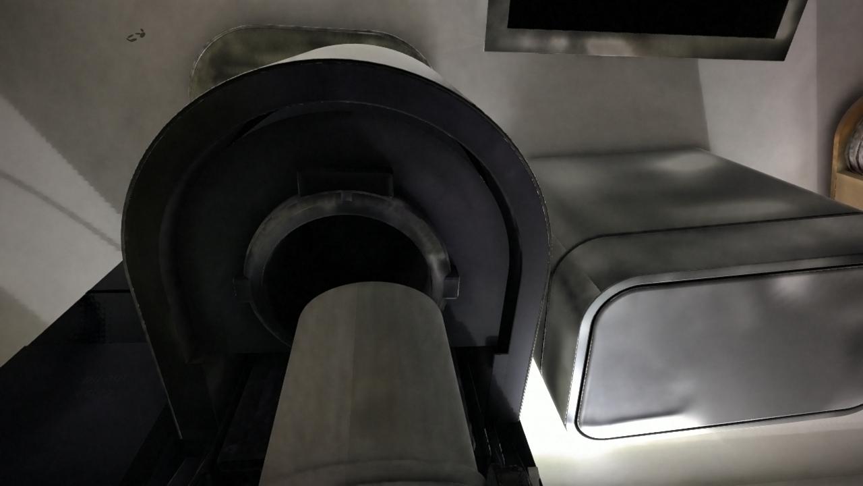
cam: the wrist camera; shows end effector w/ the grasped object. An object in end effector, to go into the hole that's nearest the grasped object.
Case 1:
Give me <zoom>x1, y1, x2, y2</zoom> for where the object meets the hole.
<zoom>190, 26, 650, 486</zoom>
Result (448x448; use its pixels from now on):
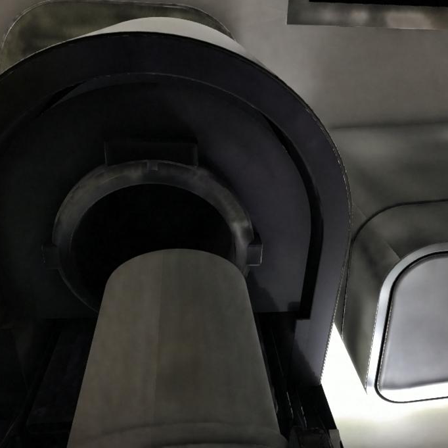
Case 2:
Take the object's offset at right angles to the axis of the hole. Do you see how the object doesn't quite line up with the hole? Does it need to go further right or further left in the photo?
It needs to go further left.
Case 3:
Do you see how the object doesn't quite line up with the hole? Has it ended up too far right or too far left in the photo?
It's ended up too far right.
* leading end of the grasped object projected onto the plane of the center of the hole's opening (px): x=178, y=269
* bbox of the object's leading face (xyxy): [105, 246, 245, 324]
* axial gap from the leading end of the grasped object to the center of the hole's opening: 0.0097 m
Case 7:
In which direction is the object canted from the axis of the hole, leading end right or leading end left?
left
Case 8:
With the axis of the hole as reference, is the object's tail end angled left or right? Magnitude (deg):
right, 3 deg
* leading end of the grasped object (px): x=177, y=290
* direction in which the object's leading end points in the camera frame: [-0.10, -0.72, 0.69]
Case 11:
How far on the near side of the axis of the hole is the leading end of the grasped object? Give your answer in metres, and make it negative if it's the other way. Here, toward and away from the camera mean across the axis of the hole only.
-0.0033
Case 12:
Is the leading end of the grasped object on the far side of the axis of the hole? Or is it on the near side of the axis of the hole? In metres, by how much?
far side, 0.0033 m
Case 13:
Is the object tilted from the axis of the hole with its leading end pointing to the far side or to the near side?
near side
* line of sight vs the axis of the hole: 34 deg
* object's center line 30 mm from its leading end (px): x=177, y=407
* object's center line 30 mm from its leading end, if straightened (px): x=174, y=382
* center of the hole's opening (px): x=155, y=258
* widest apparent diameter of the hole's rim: 164 px
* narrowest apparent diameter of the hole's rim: 135 px
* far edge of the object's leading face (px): x=172, y=324
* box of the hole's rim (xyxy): [71, 184, 235, 319]
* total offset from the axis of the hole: 0.0075 m
